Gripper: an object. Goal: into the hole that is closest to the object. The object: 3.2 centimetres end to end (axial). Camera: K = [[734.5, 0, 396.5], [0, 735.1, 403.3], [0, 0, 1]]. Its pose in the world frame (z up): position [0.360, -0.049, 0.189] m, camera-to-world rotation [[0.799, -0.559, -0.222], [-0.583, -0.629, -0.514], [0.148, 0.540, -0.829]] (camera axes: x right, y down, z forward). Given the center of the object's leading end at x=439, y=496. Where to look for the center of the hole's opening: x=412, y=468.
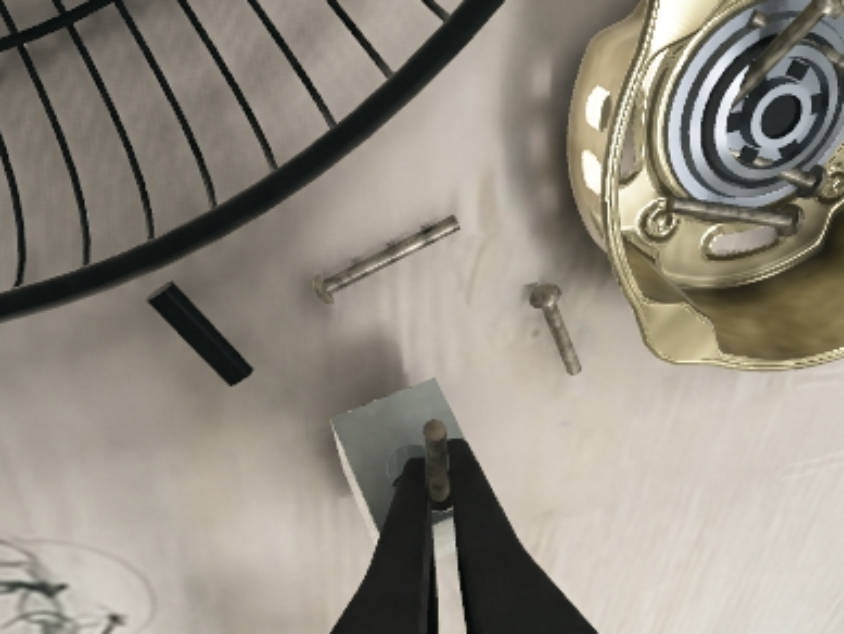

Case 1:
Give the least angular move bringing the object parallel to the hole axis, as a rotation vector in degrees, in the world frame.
[3, 0, -2]
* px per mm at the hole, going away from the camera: 4.7
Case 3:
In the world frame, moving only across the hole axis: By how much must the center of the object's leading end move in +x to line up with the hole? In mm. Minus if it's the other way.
-1.1
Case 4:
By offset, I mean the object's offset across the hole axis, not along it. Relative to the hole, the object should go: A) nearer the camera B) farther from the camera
B
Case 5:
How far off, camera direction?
6.7 mm too close to the camera.
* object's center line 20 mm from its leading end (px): x=436, y=459
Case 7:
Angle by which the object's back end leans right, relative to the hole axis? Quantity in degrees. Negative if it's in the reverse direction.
-3.4
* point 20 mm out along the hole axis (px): x=412, y=433
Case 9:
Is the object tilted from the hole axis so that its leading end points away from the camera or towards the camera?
towards
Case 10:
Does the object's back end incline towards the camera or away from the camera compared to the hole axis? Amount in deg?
1.8° away
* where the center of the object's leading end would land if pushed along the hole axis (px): x=438, y=502
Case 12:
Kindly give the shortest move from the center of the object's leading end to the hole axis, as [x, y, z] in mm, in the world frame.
[-1.1, 5.6, -6.6]
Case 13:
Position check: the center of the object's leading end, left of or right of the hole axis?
right
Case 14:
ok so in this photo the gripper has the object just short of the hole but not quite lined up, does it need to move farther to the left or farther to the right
farther to the left
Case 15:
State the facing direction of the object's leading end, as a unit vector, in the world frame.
[-0.38, -0.78, -0.50]
